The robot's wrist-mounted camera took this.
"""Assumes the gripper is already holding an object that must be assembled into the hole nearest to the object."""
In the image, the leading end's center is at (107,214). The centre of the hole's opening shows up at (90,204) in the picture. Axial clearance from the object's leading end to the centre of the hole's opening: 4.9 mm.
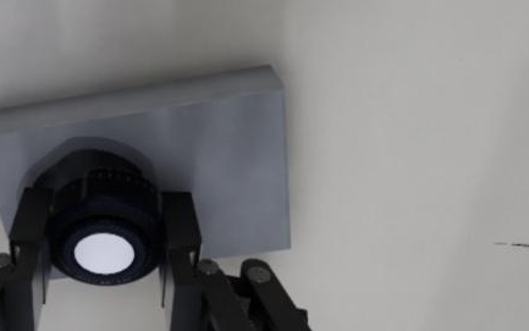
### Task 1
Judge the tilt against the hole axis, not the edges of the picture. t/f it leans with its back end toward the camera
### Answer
false
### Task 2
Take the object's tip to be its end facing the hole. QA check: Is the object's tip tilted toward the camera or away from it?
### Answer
The tip is tilted 9° toward the camera.
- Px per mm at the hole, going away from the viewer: 3.2
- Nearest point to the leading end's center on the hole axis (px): (89,215)
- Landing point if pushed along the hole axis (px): (107,203)
